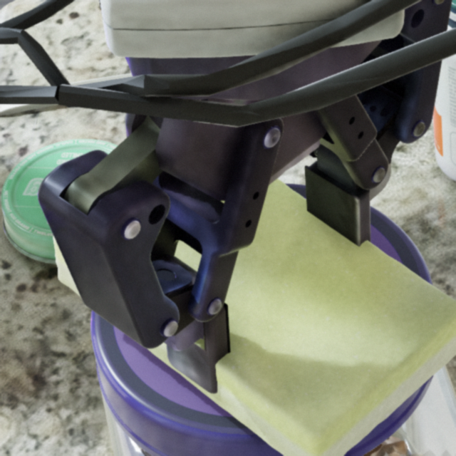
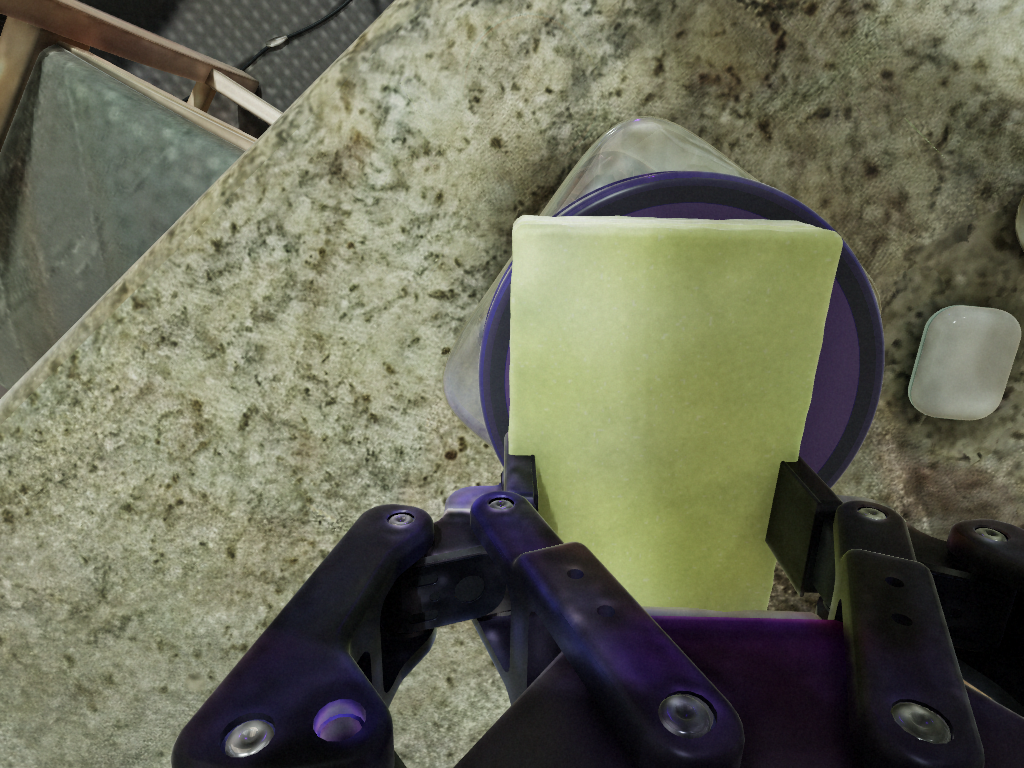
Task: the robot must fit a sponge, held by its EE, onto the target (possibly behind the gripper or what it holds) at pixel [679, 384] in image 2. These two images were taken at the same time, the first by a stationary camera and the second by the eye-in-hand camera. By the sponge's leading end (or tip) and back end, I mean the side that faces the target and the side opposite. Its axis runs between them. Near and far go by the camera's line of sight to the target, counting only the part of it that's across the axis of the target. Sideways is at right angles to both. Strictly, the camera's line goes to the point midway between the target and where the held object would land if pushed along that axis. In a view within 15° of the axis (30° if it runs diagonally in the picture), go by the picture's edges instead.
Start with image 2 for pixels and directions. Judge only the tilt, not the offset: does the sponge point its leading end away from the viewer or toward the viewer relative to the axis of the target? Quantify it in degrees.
6° toward

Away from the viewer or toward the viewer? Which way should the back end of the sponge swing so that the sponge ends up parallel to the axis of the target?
toward

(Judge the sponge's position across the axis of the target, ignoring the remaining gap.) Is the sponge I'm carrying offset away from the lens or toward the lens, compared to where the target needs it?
It's offset away from the lens.

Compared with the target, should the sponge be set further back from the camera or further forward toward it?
Further forward

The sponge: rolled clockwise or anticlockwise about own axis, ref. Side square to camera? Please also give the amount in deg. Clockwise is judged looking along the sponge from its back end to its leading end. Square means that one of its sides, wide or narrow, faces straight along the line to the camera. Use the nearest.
23° clockwise
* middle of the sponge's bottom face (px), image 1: (255, 313)
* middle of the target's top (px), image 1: (260, 299)
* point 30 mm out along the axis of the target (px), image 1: (250, 236)
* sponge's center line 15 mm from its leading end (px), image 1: (254, 283)
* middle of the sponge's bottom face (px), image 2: (637, 436)
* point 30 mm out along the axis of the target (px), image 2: (705, 418)
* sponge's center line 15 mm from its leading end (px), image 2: (647, 463)
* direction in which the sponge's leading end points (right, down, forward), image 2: [0.02, -0.37, 0.93]
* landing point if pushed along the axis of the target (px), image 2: (631, 421)
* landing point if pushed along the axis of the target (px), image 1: (259, 339)
